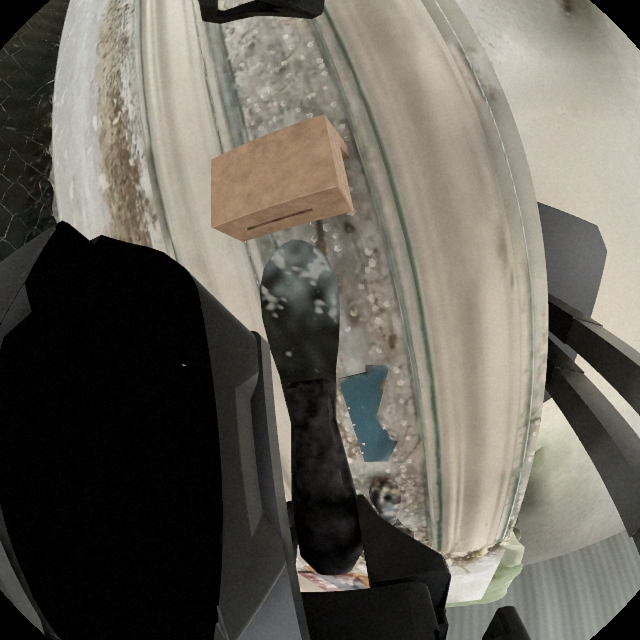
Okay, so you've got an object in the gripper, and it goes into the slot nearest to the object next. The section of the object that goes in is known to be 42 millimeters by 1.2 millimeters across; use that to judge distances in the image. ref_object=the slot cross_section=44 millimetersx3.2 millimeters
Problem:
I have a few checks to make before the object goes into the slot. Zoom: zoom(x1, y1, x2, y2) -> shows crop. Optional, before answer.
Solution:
zoom(140, 180, 490, 530)
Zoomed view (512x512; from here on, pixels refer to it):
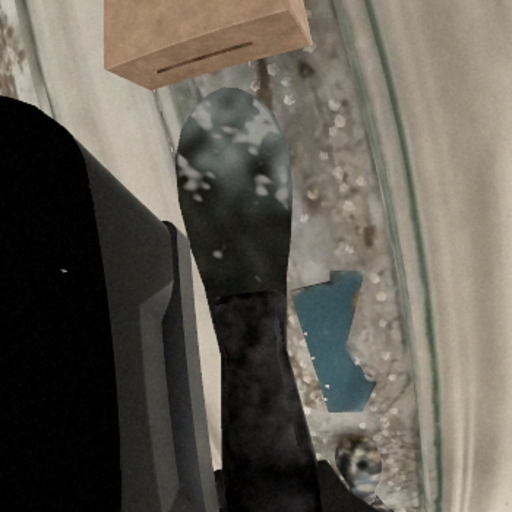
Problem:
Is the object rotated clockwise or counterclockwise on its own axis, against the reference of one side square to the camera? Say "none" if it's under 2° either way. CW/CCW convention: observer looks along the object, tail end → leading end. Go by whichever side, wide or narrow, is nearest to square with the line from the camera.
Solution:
Counterclockwise
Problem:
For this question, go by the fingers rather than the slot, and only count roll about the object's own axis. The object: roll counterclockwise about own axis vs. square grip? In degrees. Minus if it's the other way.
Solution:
-1
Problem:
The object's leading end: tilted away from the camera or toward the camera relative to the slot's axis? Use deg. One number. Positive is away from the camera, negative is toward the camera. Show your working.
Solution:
If it were straight, the object would be seen about 69° from end-on
It's seen about 56° from end-on
Its tail end leans 69 - 56 = 13° toward the camera, so its leading end points away from the camera
Answer: 13
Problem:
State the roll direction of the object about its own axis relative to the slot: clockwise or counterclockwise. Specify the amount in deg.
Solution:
Clockwise, 14°
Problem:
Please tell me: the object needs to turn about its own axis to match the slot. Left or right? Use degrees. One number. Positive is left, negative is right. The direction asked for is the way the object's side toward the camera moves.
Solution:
14
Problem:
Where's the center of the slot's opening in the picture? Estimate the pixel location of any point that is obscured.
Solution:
[200, 58]
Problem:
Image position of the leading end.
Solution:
[223, 87]
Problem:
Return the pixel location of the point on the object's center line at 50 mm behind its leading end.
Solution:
[235, 207]
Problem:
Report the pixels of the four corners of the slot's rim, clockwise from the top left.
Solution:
[152, 72], [250, 41], [253, 44], [156, 74]
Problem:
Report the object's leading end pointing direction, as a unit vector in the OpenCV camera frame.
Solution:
[-0.12, -0.95, 0.30]
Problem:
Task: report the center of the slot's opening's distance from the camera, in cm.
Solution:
17.1 cm
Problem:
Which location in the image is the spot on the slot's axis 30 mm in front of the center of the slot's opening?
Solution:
[208, 129]
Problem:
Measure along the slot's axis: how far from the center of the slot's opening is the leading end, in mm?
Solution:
12.7 mm
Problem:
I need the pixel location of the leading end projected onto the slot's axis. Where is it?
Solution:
[203, 87]
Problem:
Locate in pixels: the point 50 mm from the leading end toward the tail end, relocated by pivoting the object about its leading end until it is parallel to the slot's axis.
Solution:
[240, 213]
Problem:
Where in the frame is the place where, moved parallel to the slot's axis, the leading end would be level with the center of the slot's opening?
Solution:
[220, 58]
